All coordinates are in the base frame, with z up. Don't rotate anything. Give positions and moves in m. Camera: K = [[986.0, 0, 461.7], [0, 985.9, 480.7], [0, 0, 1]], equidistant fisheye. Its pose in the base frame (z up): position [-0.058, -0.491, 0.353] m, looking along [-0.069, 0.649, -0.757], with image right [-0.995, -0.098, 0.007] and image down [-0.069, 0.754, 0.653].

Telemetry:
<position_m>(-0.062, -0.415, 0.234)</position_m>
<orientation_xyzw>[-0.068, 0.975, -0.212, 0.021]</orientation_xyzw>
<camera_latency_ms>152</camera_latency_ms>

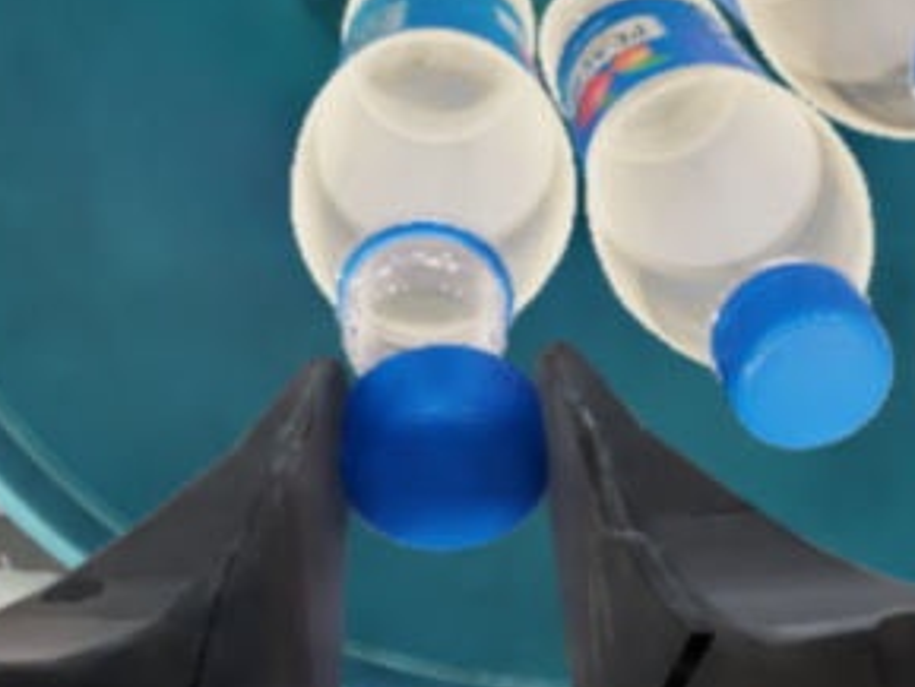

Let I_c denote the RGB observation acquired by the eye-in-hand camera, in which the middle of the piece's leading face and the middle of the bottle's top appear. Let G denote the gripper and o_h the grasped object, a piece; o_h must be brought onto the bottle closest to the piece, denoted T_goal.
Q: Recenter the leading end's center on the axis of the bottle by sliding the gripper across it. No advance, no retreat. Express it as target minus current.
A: (0.004, -0.002, 0.000)
